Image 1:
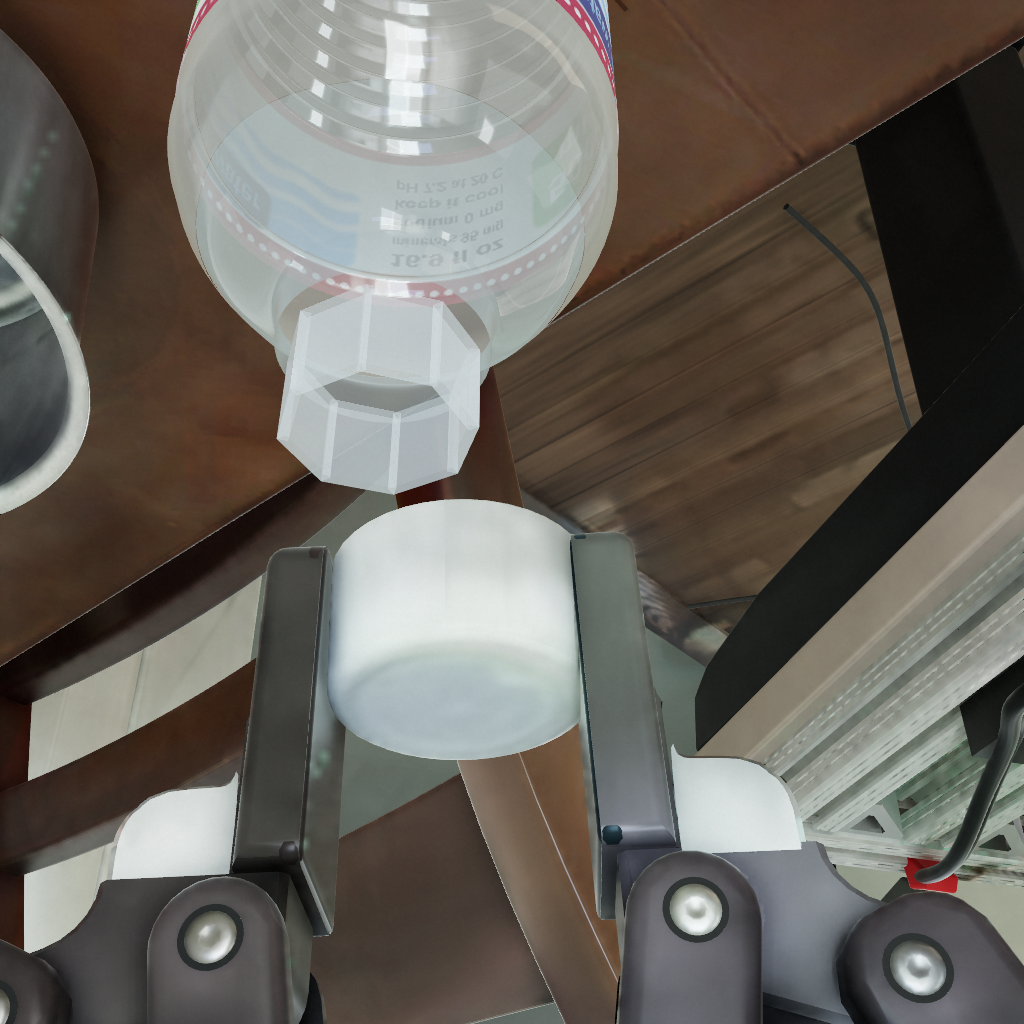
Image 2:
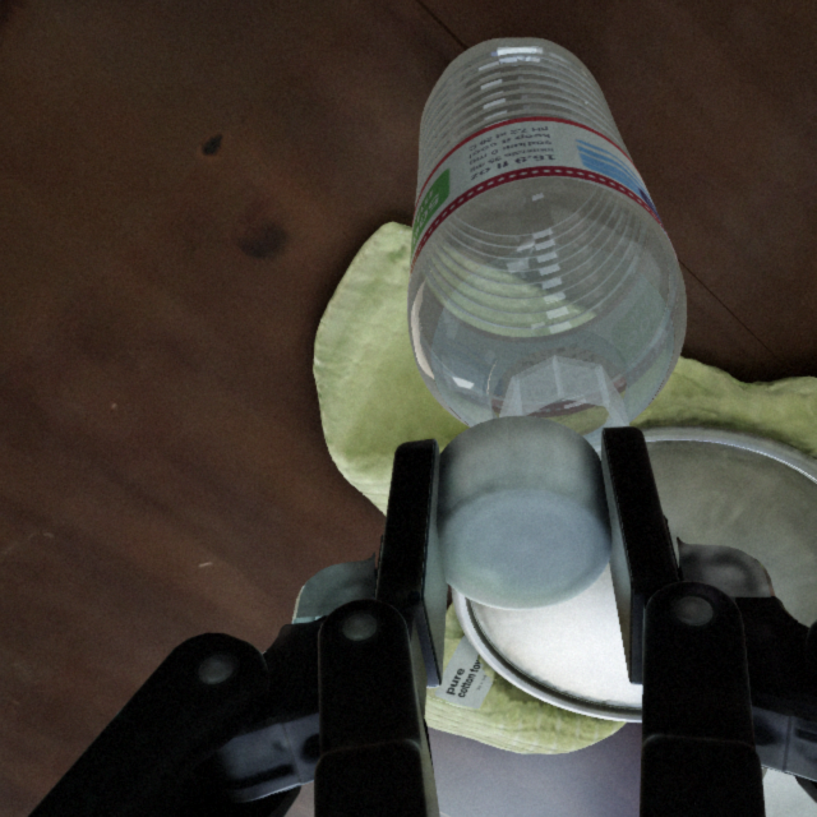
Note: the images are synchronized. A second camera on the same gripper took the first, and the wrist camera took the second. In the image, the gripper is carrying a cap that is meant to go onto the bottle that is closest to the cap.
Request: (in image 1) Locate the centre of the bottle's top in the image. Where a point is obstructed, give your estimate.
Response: (376, 433)
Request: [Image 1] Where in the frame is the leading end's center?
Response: (460, 576)
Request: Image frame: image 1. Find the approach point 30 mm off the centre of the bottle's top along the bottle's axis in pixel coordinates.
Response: (359, 648)
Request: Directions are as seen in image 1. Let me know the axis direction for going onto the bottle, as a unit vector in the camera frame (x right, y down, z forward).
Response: [-0.01, -0.80, 0.59]
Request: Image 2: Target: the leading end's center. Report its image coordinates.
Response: (517, 483)
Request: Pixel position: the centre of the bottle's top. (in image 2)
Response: (567, 444)
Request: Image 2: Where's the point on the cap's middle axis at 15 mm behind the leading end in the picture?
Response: (520, 544)
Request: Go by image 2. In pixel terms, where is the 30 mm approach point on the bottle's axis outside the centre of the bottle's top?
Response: (586, 553)
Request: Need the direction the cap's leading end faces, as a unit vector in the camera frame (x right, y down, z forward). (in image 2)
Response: [0.06, -0.58, 0.81]
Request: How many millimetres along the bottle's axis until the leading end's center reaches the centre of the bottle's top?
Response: 17.4 mm
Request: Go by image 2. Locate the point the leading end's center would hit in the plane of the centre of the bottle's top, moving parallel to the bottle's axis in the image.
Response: (512, 425)
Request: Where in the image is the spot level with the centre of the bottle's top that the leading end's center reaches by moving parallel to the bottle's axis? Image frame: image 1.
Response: (463, 460)
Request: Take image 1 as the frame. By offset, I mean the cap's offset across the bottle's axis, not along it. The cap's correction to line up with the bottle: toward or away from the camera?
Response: Toward
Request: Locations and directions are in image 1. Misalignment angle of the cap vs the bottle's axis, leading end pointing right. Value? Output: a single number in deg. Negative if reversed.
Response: -2
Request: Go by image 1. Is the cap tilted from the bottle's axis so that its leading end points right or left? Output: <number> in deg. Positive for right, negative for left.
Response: -2
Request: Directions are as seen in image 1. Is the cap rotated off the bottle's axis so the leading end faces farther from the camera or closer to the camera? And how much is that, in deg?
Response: farther, 1 deg
